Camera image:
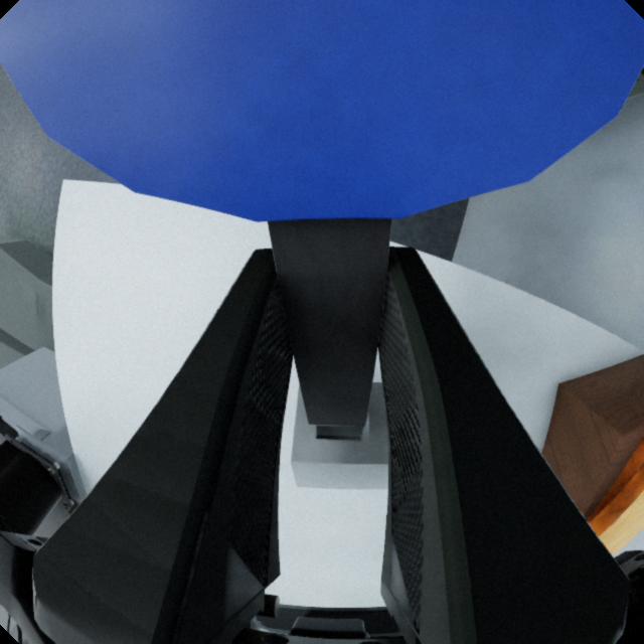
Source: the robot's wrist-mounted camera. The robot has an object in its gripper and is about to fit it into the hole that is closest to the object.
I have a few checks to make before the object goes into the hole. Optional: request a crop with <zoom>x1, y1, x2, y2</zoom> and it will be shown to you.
<zoom>220, 300, 420, 500</zoom>
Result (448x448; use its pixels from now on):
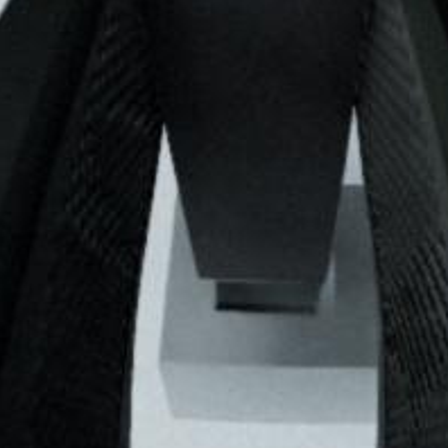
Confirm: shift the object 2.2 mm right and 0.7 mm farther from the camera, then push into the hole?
Not yet. Tilt the object's tail end 4.1° right, pivoting on its leading end. Then make that move, and push it straight in.
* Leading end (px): (264, 269)
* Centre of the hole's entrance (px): (275, 281)
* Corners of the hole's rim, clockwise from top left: (216, 248), (333, 253), (335, 314), (212, 310)
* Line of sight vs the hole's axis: 24.7°
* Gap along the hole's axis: 6.0 mm
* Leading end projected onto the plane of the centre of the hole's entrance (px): (261, 283)
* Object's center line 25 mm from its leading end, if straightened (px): (275, 191)
